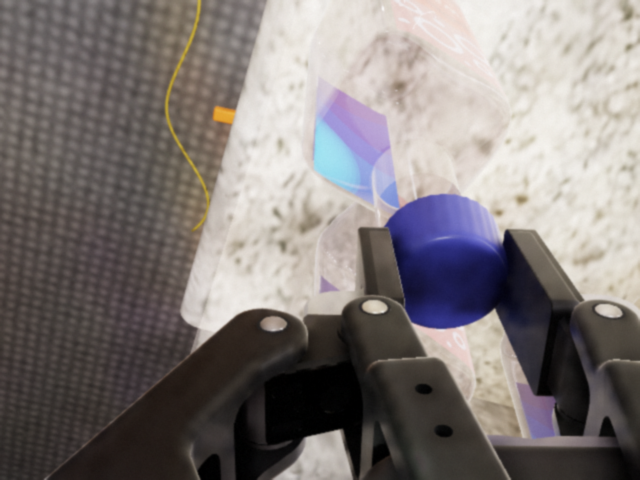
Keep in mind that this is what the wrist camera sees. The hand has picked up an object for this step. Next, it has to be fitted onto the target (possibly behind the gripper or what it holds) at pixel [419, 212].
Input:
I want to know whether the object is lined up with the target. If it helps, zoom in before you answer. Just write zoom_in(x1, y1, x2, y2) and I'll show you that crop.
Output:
zoom_in(270, 30, 540, 300)
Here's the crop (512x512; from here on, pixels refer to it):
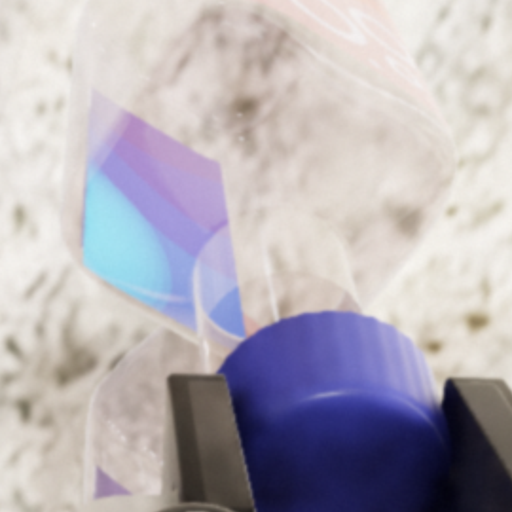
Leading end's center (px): (320, 407)
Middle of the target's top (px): (283, 345)
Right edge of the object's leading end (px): (435, 384)
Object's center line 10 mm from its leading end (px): (329, 452)
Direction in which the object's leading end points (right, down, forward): [0.01, -0.59, 0.81]
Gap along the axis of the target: 23.8 mm
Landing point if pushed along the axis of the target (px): (300, 317)
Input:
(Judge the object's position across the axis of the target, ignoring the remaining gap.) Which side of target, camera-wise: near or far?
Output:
Near.
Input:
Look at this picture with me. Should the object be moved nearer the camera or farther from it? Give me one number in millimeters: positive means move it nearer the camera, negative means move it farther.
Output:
-4.3 mm
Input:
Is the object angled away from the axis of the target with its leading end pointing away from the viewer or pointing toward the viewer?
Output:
Toward
